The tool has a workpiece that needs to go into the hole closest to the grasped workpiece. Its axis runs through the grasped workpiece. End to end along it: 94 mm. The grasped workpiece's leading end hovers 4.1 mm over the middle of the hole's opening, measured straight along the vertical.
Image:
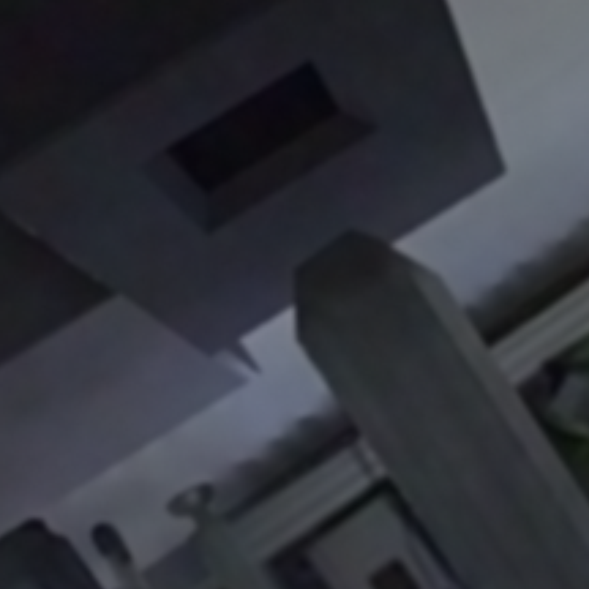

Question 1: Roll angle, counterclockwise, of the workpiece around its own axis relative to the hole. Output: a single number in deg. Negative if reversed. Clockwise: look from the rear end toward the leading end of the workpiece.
12

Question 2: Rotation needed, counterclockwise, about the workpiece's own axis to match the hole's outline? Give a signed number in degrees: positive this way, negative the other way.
-12

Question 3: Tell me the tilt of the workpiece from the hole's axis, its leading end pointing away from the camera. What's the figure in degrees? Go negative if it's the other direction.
-4

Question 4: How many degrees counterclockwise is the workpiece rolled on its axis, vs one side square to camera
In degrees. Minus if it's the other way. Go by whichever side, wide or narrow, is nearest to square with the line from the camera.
14

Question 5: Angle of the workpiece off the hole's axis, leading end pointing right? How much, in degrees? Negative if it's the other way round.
-1

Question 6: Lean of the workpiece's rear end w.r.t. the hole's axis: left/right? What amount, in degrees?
Right, 1°

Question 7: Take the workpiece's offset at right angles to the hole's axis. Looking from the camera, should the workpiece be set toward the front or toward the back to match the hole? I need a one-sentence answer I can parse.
It should be set toward the front.

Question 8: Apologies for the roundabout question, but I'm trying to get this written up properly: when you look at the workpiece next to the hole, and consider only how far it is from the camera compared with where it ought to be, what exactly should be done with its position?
Move it closer to the camera

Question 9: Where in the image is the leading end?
[333, 252]

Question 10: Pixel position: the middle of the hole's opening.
[266, 145]

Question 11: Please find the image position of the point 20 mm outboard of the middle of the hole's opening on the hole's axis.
[453, 434]

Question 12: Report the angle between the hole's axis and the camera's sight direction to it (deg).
68°

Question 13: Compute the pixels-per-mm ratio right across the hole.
16.2

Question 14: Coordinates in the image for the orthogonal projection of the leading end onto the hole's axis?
[306, 207]

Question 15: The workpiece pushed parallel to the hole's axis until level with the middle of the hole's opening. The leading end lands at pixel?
[297, 196]

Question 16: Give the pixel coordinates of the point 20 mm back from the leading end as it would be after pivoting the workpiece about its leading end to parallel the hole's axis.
[501, 512]

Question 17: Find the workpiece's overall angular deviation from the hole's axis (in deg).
4°
